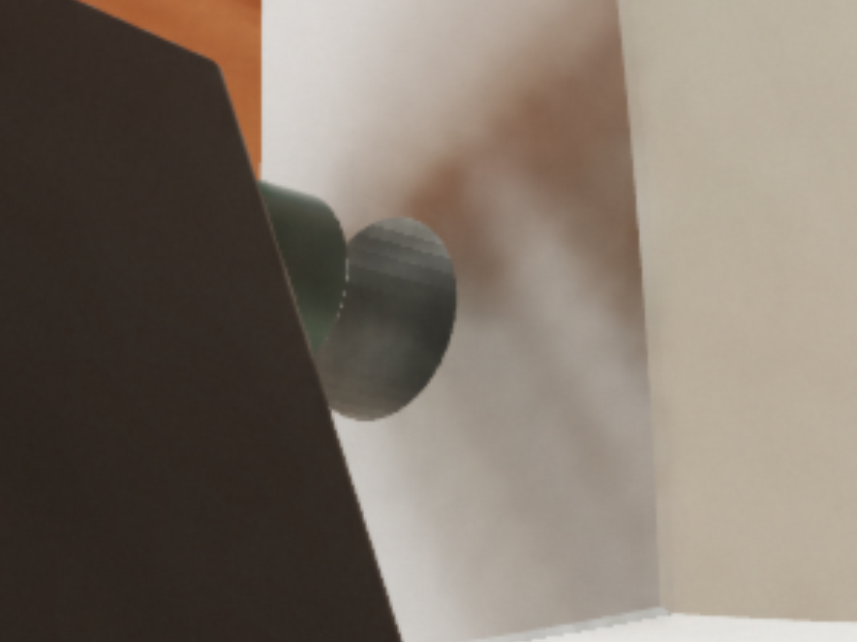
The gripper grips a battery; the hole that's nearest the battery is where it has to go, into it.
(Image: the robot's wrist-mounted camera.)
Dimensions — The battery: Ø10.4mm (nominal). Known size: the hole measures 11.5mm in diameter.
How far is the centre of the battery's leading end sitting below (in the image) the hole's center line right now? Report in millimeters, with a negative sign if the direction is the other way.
-0.4
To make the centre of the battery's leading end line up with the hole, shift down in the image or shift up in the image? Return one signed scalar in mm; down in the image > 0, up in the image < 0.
+0.4
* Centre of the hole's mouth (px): (379, 318)
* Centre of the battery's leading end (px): (288, 288)
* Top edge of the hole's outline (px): (407, 217)
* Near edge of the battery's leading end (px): (349, 303)
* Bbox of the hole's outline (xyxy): [307, 217, 456, 421]
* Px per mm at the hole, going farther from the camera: 12.3
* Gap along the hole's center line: 6.2 mm
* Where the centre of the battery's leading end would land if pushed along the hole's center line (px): (371, 309)
